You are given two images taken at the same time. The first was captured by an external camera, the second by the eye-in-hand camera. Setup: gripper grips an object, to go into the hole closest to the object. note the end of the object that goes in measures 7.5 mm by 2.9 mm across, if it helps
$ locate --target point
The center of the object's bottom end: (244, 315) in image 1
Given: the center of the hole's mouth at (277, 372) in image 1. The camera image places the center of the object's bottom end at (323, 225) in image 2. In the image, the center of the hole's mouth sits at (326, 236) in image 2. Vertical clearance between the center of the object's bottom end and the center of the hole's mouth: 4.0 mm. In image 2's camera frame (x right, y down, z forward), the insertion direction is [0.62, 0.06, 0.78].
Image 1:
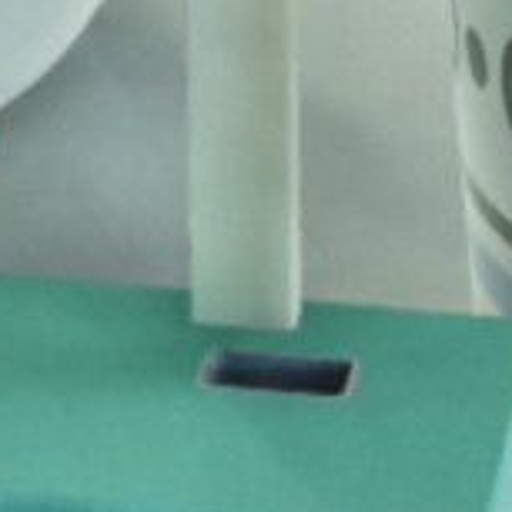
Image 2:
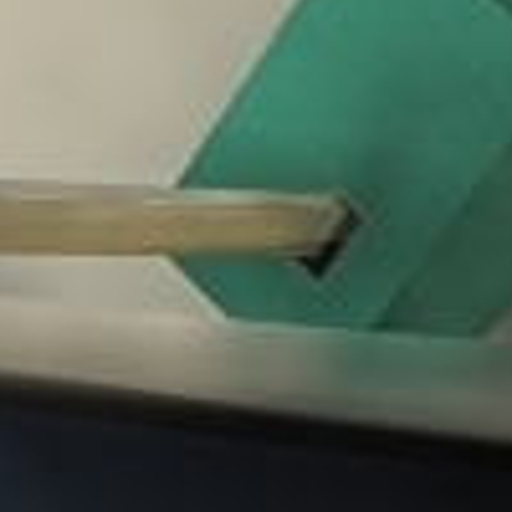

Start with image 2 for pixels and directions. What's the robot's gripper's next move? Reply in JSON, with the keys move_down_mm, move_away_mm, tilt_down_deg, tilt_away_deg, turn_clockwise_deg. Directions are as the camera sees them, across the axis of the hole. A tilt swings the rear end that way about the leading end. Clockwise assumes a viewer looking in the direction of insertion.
{"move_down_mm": 1.3, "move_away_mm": 2.1, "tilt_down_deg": 5, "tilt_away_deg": -4, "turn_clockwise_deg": 1}
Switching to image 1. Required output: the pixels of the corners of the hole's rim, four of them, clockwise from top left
(213, 348), (353, 361), (342, 397), (201, 384)
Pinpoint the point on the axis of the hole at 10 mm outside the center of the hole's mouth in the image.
(281, 244)
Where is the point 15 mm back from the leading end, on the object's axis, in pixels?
(244, 130)
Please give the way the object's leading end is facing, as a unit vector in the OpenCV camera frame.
[0.03, 0.79, 0.61]
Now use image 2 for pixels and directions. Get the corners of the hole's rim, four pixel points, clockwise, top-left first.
(333, 189), (365, 219), (318, 283), (288, 253)
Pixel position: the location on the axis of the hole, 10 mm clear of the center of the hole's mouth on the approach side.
(282, 243)
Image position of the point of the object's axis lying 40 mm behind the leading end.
(94, 222)
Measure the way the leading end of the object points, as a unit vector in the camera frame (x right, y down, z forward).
[0.68, 0.12, 0.72]
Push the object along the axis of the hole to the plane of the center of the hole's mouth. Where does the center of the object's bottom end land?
(340, 222)
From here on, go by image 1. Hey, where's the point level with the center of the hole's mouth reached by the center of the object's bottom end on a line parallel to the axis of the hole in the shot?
(243, 366)
